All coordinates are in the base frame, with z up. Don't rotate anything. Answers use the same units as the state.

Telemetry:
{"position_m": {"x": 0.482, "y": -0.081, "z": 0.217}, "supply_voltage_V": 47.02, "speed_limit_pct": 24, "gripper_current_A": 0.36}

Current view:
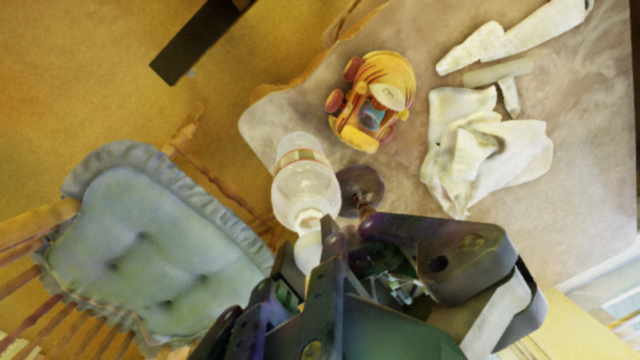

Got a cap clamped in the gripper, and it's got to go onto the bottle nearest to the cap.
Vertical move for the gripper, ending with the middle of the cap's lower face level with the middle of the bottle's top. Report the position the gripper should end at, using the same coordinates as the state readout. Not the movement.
{"x": 0.482, "y": -0.081, "z": 0.187}
